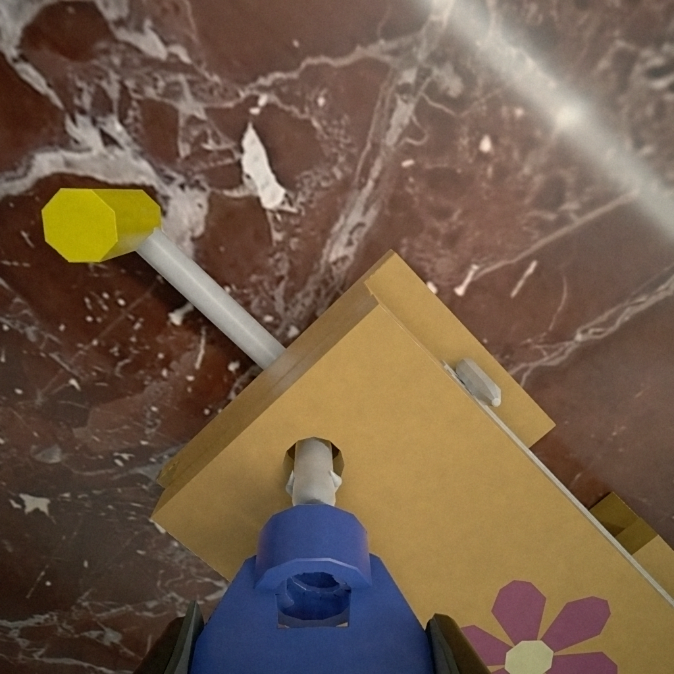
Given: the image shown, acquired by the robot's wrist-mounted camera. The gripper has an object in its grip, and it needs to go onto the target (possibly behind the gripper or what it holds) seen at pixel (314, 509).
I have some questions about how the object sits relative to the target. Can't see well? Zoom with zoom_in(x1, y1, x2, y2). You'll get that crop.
zoom_in(140, 394, 420, 674)
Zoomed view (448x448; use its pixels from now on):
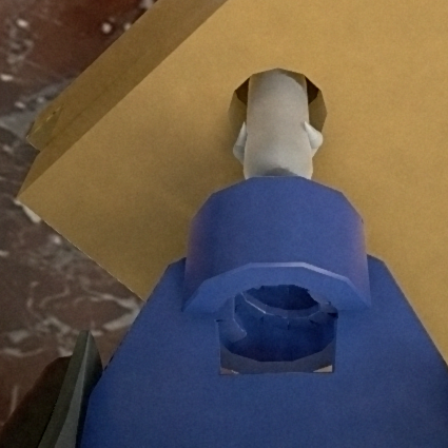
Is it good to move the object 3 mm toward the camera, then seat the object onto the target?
Not yet. Tilt the object's rear end 16.2° toward the camera, pivoting on its leading end. Then make that move, and guide it straight on.
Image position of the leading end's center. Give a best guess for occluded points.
(277, 231)
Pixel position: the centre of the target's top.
(278, 184)
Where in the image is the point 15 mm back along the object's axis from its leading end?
(276, 348)
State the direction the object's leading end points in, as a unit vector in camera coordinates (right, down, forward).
[-0.03, -0.52, 0.85]
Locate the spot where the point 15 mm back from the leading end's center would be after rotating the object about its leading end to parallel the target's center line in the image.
(277, 319)
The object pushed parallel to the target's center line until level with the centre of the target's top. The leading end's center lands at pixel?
(276, 201)
